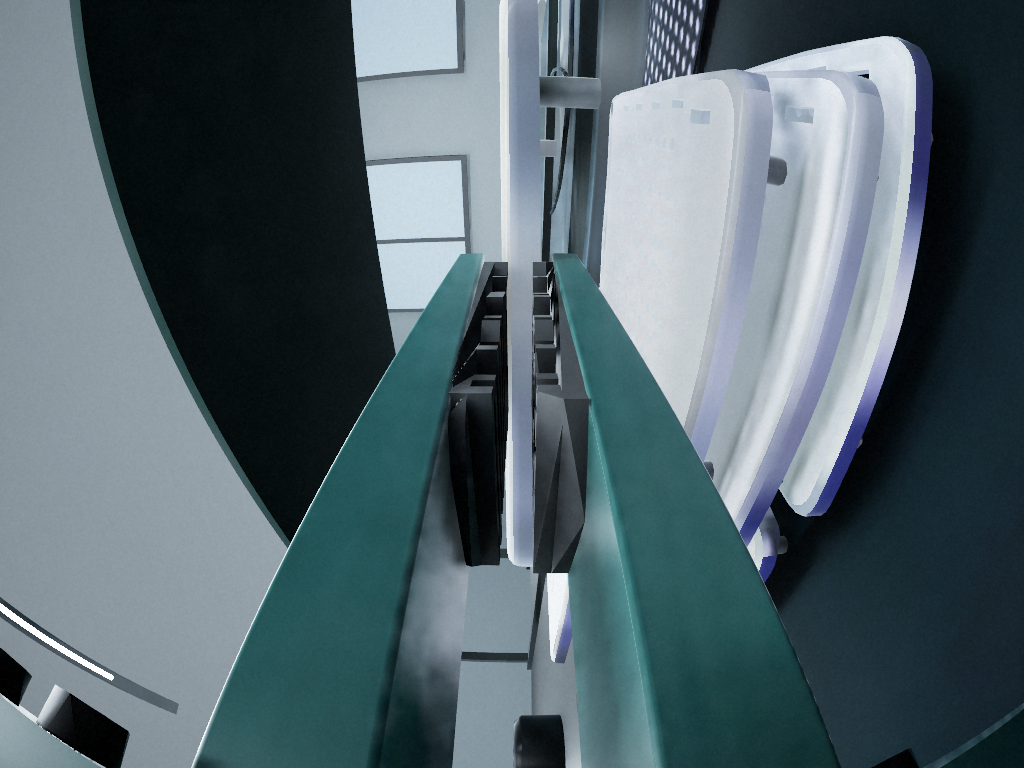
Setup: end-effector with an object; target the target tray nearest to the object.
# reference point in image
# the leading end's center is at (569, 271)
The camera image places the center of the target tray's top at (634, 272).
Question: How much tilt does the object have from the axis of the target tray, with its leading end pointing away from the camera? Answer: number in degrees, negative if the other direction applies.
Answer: +1
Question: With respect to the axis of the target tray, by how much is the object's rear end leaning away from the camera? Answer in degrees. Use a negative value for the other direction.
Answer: -1
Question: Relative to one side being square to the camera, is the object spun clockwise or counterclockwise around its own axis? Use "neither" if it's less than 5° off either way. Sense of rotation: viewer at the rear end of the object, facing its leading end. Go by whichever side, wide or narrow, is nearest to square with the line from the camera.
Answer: clockwise
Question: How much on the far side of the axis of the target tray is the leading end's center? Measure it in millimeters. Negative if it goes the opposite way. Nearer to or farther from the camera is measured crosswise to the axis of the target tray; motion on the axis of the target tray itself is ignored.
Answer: -9.8
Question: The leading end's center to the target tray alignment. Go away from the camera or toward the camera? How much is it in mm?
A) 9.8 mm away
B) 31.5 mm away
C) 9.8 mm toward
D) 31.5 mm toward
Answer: A
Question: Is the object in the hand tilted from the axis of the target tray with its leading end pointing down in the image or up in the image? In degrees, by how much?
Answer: 1° up
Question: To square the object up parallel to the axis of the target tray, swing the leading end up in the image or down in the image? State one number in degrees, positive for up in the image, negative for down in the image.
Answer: -1
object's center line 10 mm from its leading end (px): (534, 271)
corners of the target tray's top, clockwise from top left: (609, 89), (748, 64), (647, 557), (592, 345)
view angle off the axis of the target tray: 76°
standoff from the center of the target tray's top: 21.3 mm
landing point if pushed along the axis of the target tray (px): (643, 273)
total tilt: 1°
